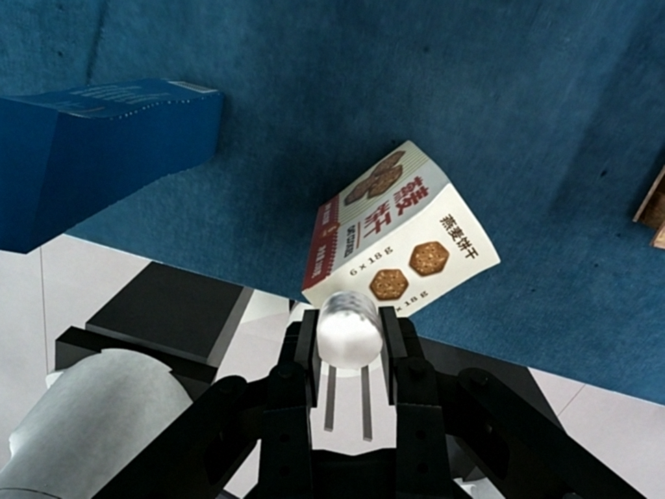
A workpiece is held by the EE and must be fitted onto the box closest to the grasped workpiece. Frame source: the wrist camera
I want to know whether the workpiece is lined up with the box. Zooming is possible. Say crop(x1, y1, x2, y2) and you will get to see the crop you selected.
crop(230, 150, 460, 380)
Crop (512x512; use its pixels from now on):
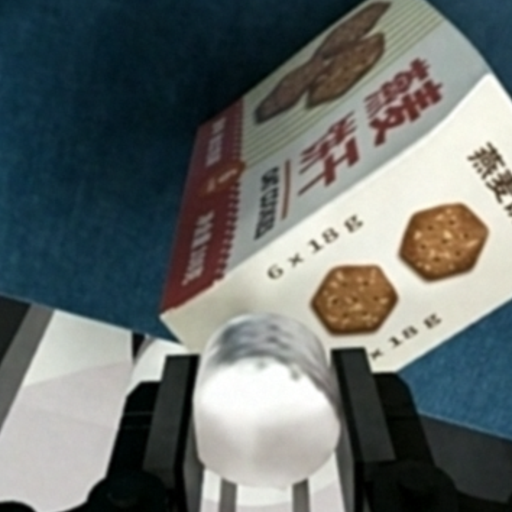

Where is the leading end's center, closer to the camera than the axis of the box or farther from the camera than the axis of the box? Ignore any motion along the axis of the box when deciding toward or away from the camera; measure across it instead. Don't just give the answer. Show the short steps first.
Leading end at [265, 363], box at [331, 317]
Gap along the axis ≈ 30.6 mm
Pushed straight on, it lands at [266, 288]
Its miss has a component of 32.0 px closer to the camera
Scale that way ≈ 3.6 px/mm
Offset = 32.0 / 3.6 = 8.9 mm
So: Closer

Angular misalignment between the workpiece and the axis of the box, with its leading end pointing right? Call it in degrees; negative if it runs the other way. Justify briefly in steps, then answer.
Leading end at [265, 363]
20 mm back along its center line: [262, 428]
If it were straight, that would be at [264, 427]
The difference has a component of 1.7 px left
At about 5.49 px/mm, that's 1.7 / 5.49 = 0.3 mm
Its rear end leans asin(0.3 / 20) = 1° that way, so its leading end points right
So: 1

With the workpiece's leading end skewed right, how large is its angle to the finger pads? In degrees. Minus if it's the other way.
2
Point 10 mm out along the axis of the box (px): [333, 340]
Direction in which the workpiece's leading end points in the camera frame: [0.06, -0.43, 0.90]
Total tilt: 1°
